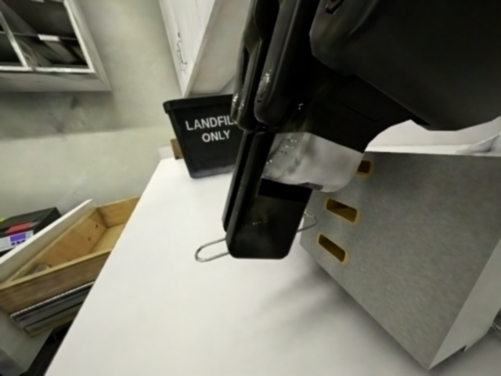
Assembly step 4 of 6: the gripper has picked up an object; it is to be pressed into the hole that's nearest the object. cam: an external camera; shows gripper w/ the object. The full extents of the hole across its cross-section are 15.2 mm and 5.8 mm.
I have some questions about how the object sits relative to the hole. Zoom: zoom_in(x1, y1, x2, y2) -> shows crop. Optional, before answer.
zoom_in(290, 180, 390, 280)
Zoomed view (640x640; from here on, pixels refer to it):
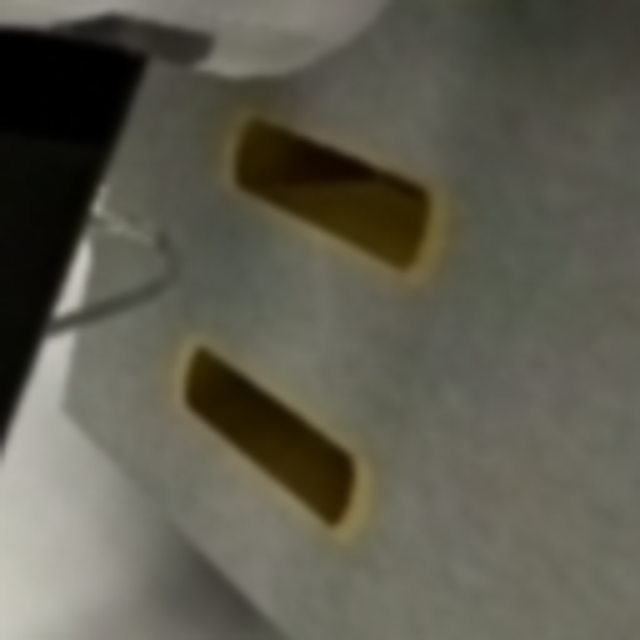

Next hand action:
Swing the object's rear end 13° toward the top of the picture and 8° toward the viewer, pivoting on its leading end. Shift the object 2.5 mm toward the top of the picture. Then slide it straight in.

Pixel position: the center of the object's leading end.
[164, 234]

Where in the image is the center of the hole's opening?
[321, 186]

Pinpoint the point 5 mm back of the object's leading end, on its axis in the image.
[98, 256]

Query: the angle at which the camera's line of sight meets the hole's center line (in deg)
41

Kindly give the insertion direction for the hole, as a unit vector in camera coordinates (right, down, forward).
[0.95, 0.01, 0.32]

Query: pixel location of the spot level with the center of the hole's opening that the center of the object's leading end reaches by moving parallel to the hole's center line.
[314, 224]

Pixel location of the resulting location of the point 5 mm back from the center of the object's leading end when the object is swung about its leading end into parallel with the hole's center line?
[100, 238]
